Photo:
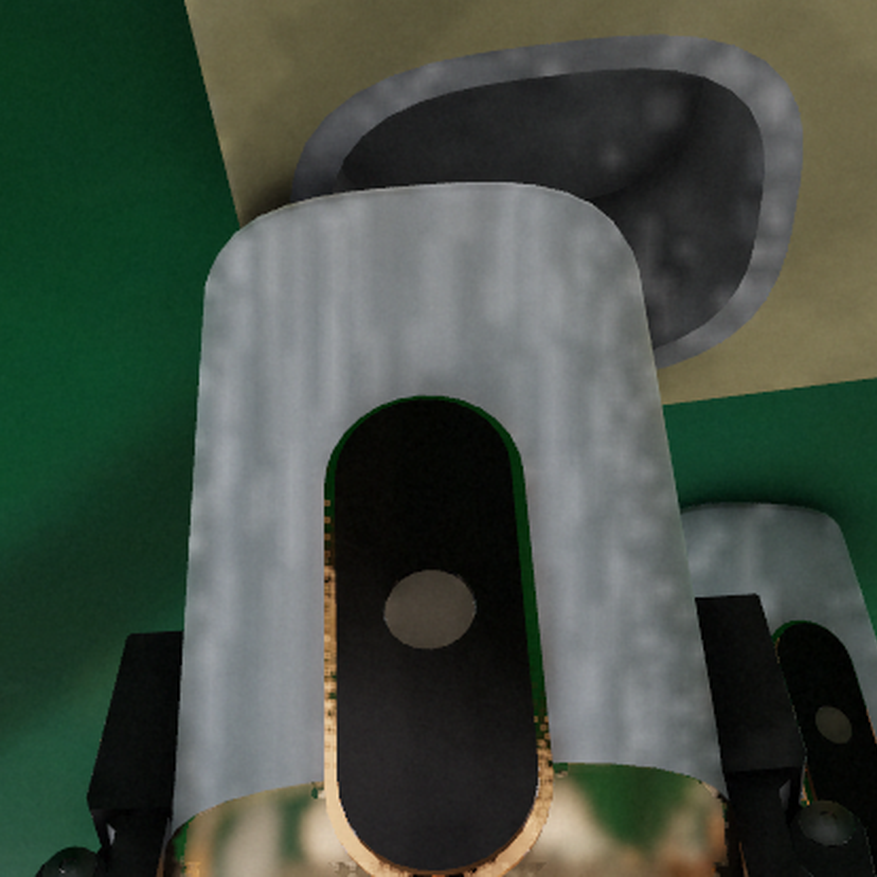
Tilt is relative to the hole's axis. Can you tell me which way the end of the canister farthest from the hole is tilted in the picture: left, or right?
Left
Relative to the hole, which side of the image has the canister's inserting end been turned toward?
Right
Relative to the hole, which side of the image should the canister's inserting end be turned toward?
Left
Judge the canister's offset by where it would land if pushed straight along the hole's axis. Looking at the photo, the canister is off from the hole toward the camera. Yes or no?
No
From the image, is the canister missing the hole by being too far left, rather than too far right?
Yes
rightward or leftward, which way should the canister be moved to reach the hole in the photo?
rightward
